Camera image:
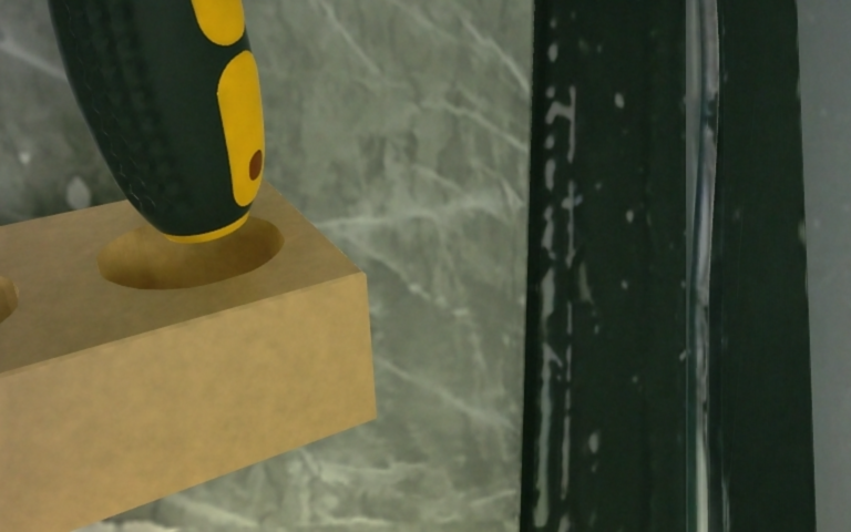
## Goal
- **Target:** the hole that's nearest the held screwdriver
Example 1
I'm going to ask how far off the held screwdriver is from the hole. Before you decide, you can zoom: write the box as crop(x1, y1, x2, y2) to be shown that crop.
crop(0, 0, 440, 440)
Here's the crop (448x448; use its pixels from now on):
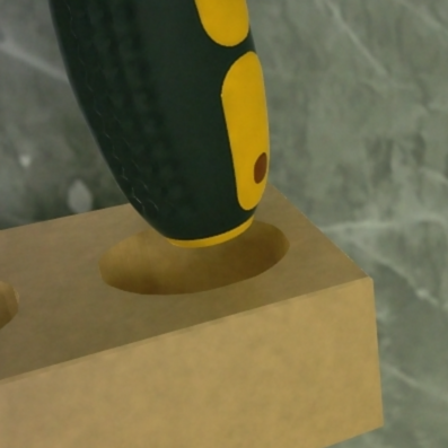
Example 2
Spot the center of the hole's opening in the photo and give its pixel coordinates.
x=195, y=252
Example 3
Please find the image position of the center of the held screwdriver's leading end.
x=210, y=227
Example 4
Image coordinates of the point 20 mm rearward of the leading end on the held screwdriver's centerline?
x=185, y=135
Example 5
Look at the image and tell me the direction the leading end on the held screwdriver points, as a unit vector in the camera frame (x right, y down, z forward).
[0.08, 0.82, 0.56]
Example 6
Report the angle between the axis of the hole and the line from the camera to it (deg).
65
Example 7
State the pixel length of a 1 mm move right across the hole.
5.2
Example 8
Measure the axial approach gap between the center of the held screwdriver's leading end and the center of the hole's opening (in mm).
4
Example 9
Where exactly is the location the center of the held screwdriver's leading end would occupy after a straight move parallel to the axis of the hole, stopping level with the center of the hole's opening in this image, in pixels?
x=213, y=245
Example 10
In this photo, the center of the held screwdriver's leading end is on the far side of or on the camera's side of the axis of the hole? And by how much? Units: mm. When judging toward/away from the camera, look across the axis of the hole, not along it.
2 mm to the far side
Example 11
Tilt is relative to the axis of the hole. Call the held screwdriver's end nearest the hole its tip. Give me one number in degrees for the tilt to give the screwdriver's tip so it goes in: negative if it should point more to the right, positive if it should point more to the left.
+5°
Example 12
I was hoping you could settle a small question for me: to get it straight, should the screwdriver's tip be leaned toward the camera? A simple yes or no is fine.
Yes
